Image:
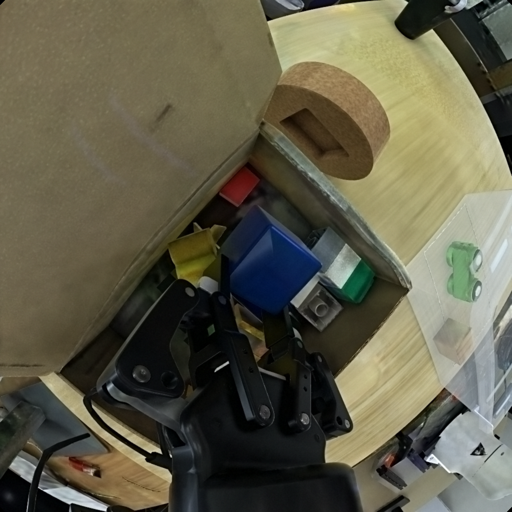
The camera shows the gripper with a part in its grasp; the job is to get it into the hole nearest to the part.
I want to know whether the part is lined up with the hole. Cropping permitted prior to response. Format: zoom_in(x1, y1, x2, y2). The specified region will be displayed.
zoom_in(180, 30, 480, 330)
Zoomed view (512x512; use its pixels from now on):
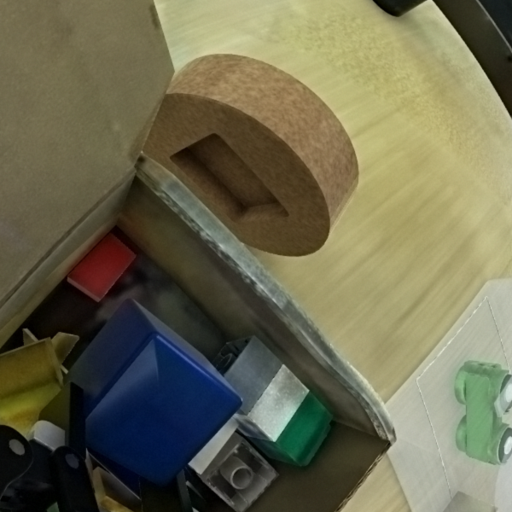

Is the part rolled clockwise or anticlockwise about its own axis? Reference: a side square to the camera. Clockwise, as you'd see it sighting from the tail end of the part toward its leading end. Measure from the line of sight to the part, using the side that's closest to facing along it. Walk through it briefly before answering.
Across its leading end, its midline runs from (139, 309) to (224, 377)
Square to the camera, that would run from (138, 305) to (230, 385)
So it's rolled about 28° clockwise
So: Clockwise

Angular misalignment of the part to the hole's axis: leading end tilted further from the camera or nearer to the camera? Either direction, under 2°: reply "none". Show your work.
If it were straight, the part would be seen about 82° from end-on
It's seen about 94° from end-on
Its tail end leans 94 - 82 = 12° further from the camera, so its leading end points nearer to the camera
So: Nearer

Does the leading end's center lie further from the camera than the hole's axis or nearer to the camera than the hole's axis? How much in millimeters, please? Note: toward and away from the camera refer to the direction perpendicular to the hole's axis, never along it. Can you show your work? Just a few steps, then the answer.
Leading end at (185, 345), hole at (226, 183)
Gap along the axis ≈ 75.8 mm
Pushed straight in, it lands at (282, 209)
Its miss has a component of 12.7 px nearer to the camera
Scale that way ≈ 1.07 px/mm
Offset = 12.7 / 1.07 = 11.9 mm
So: Nearer, 11.9 mm

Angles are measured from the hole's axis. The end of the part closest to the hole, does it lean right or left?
It leans right.

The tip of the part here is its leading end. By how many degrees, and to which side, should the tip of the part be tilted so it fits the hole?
4° to the left

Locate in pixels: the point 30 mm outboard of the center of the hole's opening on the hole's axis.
(191, 229)

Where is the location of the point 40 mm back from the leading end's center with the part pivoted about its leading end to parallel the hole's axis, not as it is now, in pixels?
(125, 426)
